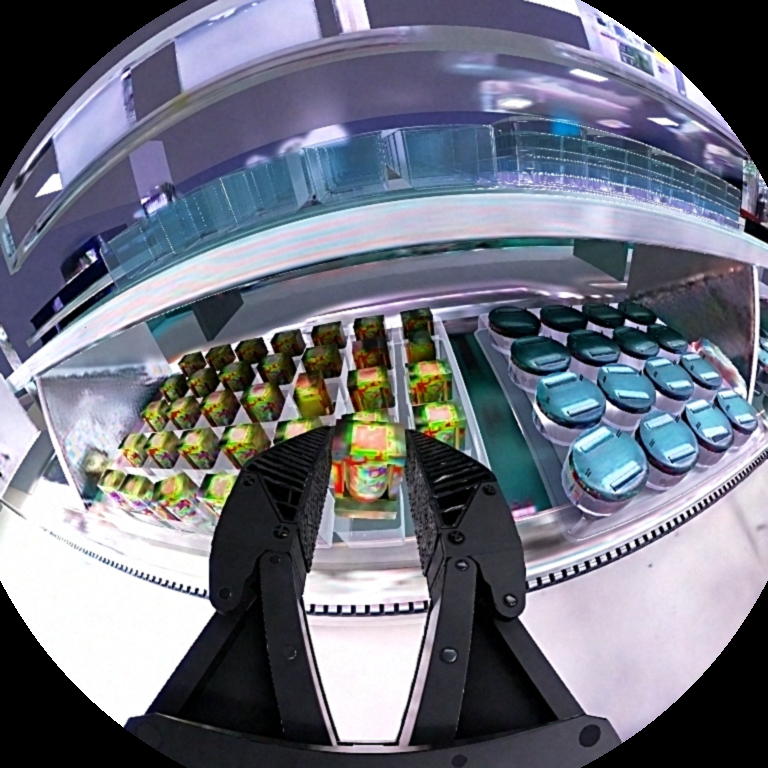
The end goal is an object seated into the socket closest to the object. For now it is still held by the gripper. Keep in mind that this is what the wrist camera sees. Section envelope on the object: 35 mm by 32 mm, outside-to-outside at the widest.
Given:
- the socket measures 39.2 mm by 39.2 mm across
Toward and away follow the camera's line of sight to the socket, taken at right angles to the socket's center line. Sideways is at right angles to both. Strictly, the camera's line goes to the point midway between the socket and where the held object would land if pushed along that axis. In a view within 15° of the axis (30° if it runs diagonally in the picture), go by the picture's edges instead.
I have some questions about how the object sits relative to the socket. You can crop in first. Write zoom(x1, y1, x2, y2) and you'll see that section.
zoom(260, 400, 420, 560)
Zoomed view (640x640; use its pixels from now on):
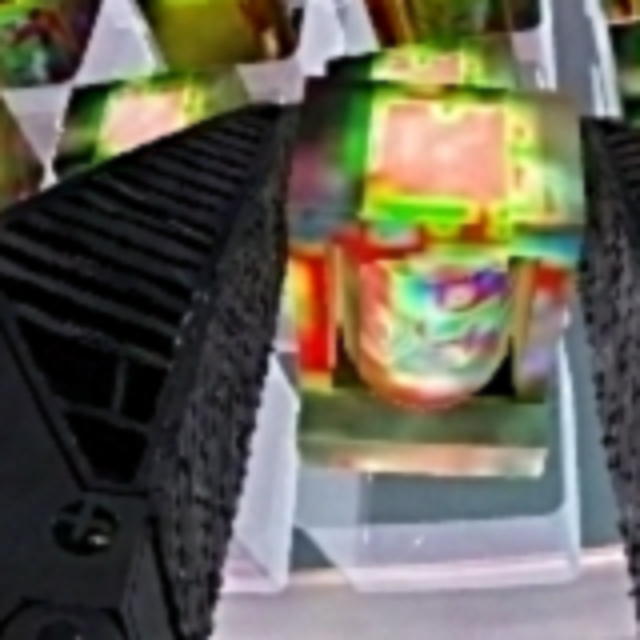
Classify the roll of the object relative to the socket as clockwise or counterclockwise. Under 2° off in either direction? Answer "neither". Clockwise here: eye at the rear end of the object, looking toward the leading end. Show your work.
Across its leading end, its midline runs from [332, 374] to [511, 383]
Matched to the socket, that would run from [332, 374] to [511, 383]
So it's rolled about 0°
Answer: neither
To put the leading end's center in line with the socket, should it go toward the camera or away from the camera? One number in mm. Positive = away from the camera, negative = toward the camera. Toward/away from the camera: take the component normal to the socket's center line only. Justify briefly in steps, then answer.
Leading end at [422, 379], socket at [426, 400]
Gap along the axis ≈ 5.2 mm
Pushed straight in, it lands at [429, 396]
Its miss has a component of 1.9 px away from the camera
Scale that way ≈ 5.7 px/mm
Offset = 1.9 / 5.7 = 0.3 mm
Answer: -0.3
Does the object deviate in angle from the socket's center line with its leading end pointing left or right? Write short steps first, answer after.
Leading end at [422, 379]
50 mm back along its center line: [437, 159]
If it were straight, that would be at [329, 160]
The difference has a component of 99.6 px right
At about 8.86 px/mm, that's 99.6 / 8.86 = 11.2 mm
Its rear end leans asin(11.2 / 50) = 13° that way, so its leading end points left
Answer: Left
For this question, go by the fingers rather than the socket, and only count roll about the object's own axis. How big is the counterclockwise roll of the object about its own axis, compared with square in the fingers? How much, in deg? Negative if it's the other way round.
-1
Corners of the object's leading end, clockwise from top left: [340, 287], [510, 296], [513, 478], [323, 469]
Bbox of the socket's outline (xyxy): [282, 276, 568, 528]
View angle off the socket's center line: 31°
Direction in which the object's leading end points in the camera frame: [-0.08, 0.78, 0.62]
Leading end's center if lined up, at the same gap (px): [418, 383]
